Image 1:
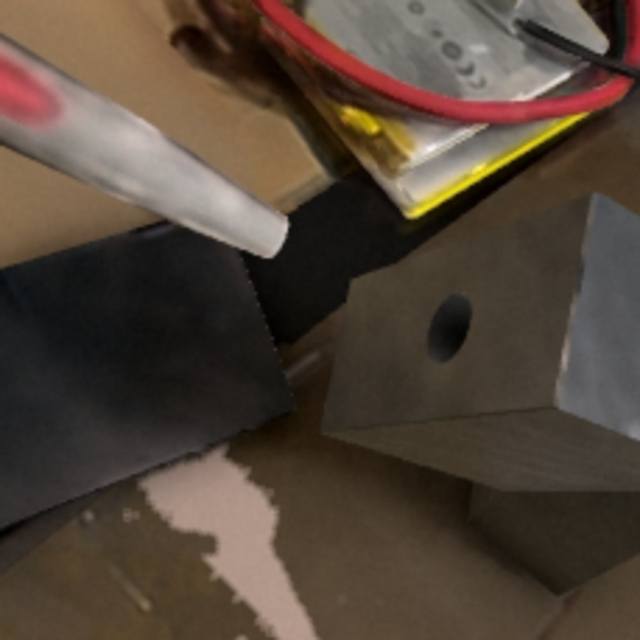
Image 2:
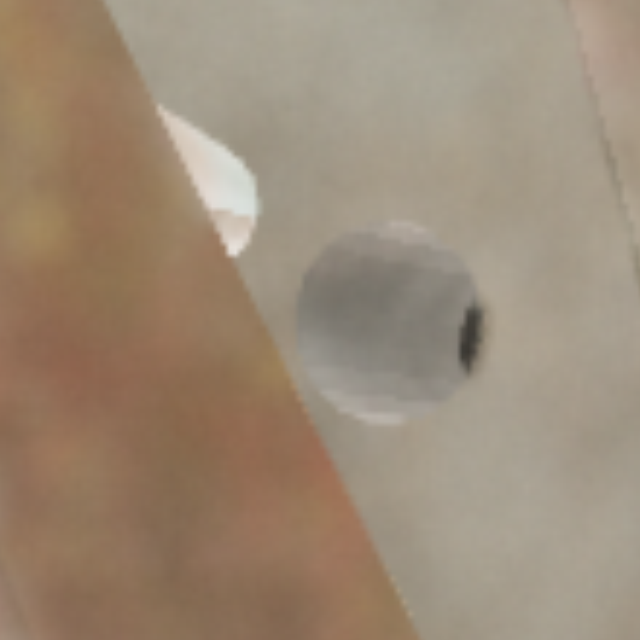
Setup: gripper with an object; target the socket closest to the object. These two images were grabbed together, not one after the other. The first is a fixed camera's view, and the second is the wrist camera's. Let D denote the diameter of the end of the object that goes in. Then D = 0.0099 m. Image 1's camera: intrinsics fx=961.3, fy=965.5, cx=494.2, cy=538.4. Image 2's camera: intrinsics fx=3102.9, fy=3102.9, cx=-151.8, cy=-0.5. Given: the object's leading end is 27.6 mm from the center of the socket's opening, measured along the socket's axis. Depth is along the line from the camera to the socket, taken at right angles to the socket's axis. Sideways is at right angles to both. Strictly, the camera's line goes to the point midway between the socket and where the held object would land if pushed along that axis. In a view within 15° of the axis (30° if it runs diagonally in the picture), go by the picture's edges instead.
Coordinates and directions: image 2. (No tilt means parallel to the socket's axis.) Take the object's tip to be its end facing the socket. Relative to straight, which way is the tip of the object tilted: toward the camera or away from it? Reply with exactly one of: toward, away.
away

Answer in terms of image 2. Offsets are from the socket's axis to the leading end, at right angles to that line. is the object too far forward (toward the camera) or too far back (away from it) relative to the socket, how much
too far forward, 2 mm

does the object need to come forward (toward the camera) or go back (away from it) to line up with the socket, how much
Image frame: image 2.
back, 2 mm

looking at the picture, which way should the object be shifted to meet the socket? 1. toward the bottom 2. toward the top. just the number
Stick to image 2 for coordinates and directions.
1
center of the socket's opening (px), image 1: x=448, y=328
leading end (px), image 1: x=276, y=238
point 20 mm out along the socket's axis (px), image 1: x=331, y=278
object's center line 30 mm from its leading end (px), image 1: x=46, y=115
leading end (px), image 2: x=197, y=206
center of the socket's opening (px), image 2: x=386, y=321
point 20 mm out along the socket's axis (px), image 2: x=222, y=295
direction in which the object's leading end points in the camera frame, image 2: [0.48, 0.15, 0.86]
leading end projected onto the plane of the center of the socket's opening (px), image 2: x=428, y=254
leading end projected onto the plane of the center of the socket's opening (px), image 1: x=442, y=310
